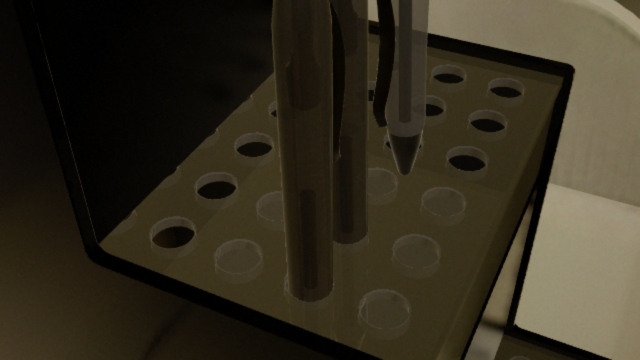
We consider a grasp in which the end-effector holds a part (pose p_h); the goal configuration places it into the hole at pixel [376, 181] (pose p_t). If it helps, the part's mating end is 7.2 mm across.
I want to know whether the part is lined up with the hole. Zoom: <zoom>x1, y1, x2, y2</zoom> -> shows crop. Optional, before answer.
<zoom>310, 50, 460, 200</zoom>
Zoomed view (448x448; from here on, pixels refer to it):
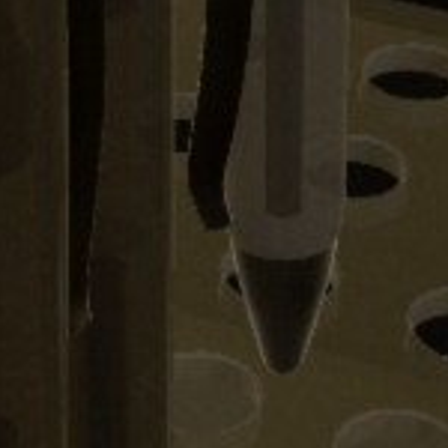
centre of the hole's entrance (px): [198, 392]
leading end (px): [283, 367]
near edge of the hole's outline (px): [196, 431]
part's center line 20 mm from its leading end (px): [283, 180]
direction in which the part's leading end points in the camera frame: [0.06, 0.80, 0.60]
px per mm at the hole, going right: 11.0
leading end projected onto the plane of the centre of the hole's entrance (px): [282, 374]
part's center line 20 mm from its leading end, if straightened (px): [295, 185]

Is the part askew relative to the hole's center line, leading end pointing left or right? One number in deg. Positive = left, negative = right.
-2.8

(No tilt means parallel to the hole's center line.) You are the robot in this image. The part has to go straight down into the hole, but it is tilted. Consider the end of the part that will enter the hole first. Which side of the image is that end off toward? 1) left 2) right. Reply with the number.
2

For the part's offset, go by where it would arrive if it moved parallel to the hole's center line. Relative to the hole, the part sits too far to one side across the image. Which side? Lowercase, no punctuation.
right

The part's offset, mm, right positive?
7.5 mm

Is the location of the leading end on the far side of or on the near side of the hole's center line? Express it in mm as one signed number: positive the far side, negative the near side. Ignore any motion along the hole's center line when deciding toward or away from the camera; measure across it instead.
3.2

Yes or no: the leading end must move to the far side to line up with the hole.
no

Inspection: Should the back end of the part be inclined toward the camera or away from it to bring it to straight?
The back end should be inclined 2.0° toward the camera.
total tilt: 3.4°
